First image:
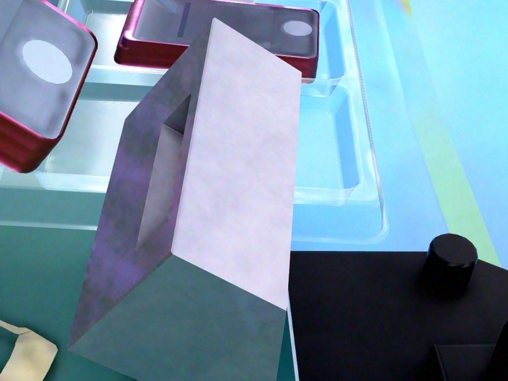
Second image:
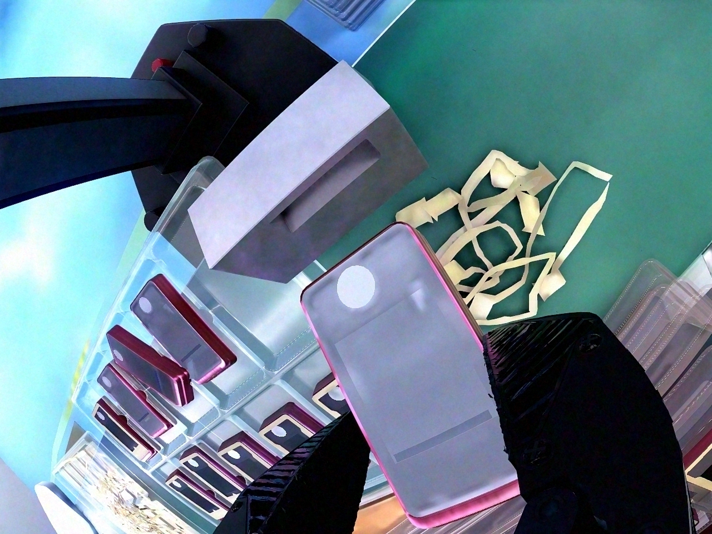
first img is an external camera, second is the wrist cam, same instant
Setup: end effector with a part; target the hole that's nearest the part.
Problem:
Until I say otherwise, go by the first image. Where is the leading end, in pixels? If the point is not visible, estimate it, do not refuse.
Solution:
x=68, y=106
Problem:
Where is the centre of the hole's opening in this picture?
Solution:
x=164, y=168
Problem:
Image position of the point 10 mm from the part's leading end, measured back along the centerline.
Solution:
x=38, y=87
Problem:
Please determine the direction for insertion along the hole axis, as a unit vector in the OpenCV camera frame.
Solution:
[0.81, 0.45, 0.39]
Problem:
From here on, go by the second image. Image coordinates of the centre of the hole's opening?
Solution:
x=325, y=189
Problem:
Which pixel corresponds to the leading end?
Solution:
x=355, y=259
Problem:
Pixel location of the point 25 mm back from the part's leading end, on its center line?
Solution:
x=385, y=315
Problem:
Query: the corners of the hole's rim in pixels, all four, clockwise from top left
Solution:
x=268, y=224, x=366, y=137, x=382, y=156, x=291, y=233
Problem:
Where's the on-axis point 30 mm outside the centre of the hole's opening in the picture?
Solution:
x=362, y=244
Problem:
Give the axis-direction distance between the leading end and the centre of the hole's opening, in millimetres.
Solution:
32.2
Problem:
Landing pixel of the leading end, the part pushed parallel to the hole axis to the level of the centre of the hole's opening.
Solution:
x=317, y=200
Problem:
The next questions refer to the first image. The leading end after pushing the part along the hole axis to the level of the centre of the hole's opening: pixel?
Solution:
x=163, y=157
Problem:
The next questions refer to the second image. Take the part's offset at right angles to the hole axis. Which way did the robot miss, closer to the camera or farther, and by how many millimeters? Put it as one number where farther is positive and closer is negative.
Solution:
+3.7 mm
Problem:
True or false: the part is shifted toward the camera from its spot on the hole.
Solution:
False
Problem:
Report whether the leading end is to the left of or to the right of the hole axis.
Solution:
left
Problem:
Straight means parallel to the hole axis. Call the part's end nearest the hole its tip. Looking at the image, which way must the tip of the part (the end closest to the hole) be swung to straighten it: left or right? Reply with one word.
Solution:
left
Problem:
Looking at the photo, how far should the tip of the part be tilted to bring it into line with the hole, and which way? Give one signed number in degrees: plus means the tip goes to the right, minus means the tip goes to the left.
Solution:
-4°
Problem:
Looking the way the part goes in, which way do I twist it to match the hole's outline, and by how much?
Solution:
Clockwise, 2°
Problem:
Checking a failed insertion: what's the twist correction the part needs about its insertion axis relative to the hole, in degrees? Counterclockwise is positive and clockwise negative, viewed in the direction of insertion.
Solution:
-2°
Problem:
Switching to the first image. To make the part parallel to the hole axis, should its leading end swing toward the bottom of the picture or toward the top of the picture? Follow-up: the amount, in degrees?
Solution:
3 degrees up
